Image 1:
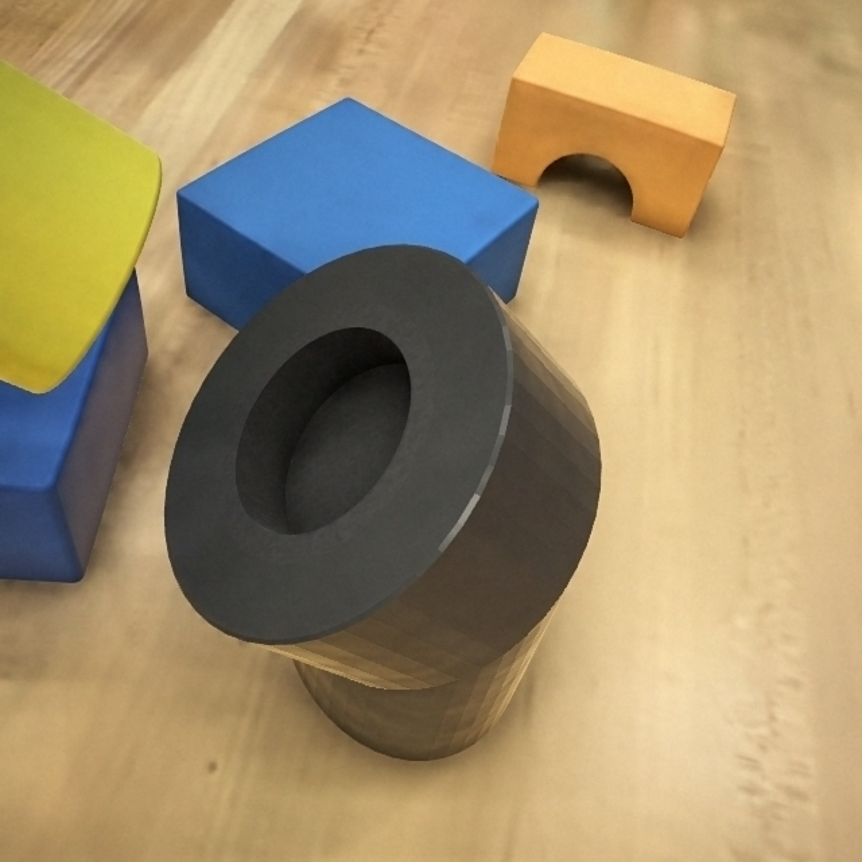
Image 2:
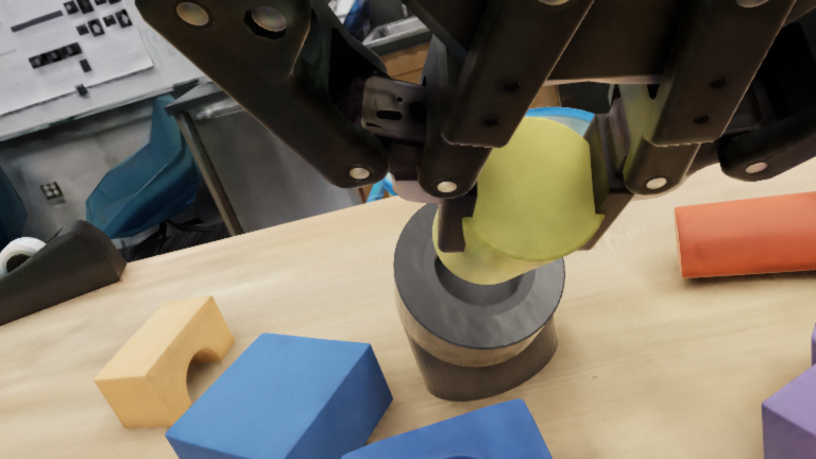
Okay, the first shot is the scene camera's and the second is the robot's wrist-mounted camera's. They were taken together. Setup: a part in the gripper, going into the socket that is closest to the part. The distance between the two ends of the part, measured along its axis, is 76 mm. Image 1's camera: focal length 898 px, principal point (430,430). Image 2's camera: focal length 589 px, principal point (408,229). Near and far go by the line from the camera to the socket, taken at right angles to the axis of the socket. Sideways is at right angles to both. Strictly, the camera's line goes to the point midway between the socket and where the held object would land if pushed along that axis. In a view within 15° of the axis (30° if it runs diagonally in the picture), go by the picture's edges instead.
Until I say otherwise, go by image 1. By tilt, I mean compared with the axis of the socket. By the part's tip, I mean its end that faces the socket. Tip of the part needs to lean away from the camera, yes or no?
Yes
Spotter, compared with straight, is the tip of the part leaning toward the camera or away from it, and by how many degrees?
Toward the camera, 13°
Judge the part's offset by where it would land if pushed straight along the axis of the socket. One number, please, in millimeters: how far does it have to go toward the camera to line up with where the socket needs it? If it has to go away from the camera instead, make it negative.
+7.4 mm
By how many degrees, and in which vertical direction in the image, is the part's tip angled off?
8° up
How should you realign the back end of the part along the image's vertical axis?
Tilt it up
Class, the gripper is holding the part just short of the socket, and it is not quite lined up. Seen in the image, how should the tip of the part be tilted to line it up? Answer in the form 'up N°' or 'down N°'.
down 8°
